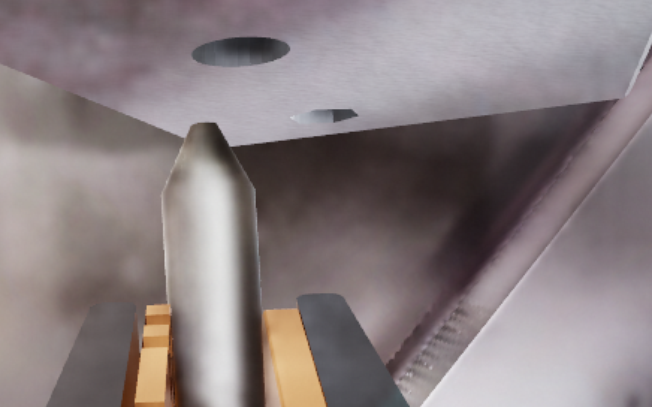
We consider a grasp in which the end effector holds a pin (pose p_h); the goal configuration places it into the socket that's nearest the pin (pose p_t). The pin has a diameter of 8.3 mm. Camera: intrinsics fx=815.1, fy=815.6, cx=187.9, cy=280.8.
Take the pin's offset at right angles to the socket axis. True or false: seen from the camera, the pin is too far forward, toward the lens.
True
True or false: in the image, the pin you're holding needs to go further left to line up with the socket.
False
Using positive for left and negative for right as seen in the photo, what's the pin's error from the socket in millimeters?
+3.6 mm
